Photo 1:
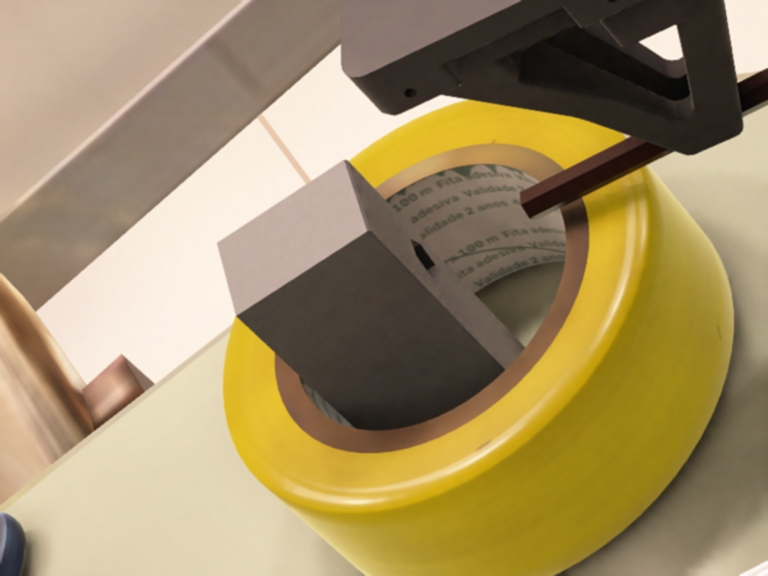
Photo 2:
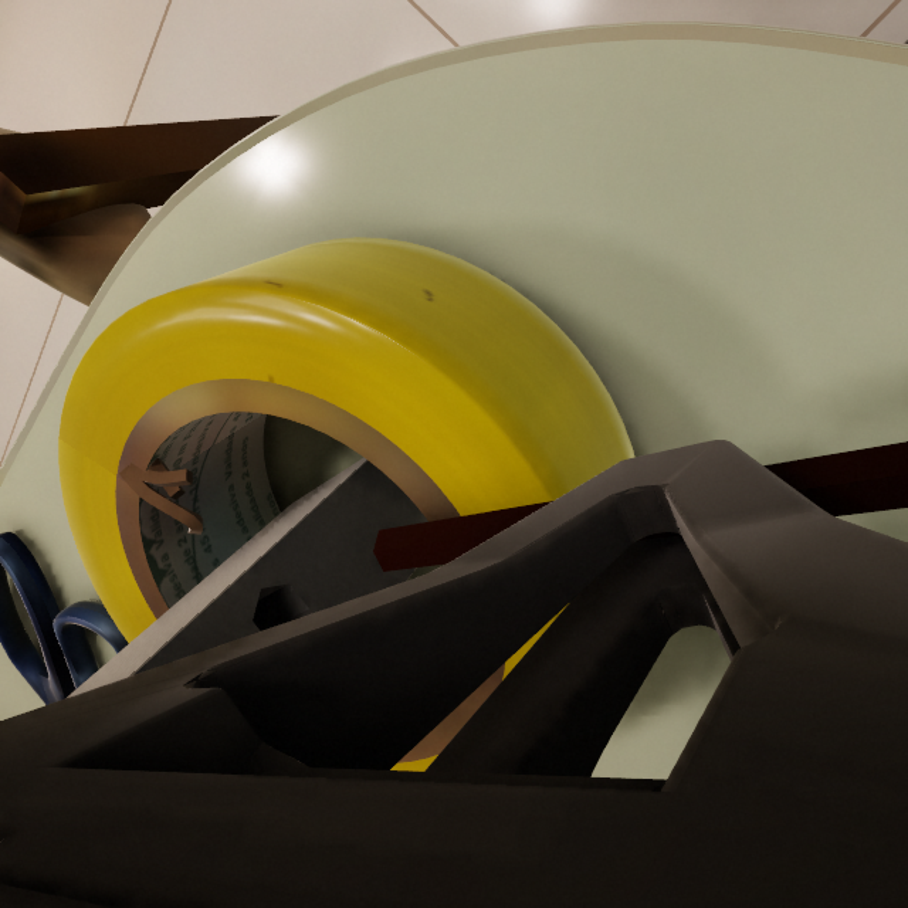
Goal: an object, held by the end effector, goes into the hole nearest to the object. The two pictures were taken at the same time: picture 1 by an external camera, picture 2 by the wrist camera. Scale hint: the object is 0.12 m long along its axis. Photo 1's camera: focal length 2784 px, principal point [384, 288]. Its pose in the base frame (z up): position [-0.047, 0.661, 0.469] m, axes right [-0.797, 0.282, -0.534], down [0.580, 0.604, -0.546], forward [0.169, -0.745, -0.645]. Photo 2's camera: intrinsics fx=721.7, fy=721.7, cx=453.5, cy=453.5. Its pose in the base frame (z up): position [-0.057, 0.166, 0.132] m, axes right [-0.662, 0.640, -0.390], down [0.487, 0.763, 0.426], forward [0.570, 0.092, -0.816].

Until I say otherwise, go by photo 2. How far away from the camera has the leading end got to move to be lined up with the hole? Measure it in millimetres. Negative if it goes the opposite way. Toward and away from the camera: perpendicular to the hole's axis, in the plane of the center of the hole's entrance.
-3
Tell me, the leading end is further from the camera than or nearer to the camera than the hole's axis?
further
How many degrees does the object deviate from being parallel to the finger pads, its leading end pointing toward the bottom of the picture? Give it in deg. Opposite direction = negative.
0.0
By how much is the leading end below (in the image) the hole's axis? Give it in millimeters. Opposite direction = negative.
-2
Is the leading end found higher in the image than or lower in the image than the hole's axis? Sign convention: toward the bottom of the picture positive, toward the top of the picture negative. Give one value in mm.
-2
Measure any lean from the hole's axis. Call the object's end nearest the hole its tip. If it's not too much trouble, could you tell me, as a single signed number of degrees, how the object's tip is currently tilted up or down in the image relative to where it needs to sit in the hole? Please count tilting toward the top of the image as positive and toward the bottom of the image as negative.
+14.2°
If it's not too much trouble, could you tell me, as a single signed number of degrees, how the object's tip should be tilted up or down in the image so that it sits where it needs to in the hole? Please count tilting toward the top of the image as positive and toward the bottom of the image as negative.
-14.2°
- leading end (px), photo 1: [527, 206]
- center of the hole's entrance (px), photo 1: [425, 260]
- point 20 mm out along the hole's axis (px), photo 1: [497, 214]
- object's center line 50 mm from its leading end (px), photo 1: [713, 113]
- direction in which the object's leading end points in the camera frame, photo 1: [-0.80, 0.40, 0.45]
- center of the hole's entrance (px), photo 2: [282, 614]
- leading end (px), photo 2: [388, 550]
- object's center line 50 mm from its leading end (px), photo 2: [698, 505]
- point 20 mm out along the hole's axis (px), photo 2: [354, 578]
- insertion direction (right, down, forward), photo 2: [-0.72, 0.42, 0.56]
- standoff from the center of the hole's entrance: 27 mm
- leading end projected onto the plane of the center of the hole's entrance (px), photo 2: [290, 600]
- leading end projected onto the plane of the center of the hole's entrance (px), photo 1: [433, 266]
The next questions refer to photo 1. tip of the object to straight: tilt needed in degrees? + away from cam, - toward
-13.1°
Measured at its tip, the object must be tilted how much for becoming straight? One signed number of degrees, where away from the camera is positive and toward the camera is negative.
-13.1°
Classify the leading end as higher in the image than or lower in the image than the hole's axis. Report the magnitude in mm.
lower, 2 mm
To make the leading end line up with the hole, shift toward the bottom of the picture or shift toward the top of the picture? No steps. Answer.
up
